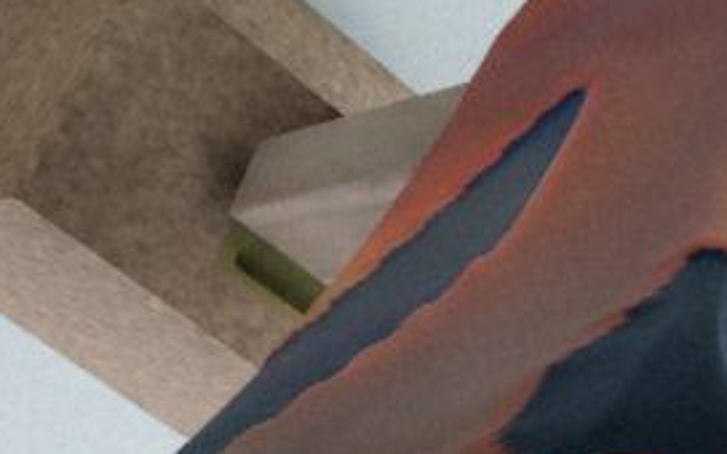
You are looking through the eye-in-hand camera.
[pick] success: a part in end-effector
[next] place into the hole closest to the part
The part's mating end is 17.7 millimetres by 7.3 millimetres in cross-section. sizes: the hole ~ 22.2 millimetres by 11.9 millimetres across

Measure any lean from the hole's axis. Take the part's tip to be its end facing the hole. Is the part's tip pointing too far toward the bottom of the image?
Yes
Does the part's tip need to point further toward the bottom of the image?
No
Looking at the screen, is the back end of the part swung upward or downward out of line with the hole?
upward
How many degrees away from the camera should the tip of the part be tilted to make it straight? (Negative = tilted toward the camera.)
3°
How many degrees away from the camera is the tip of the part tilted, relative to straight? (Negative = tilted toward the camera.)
-3°
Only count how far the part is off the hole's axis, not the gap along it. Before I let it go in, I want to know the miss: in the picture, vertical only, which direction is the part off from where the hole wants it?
Up
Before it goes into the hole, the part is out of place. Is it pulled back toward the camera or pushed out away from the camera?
Pulled back
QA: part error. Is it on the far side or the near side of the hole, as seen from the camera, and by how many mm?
Near side, 4.9 mm
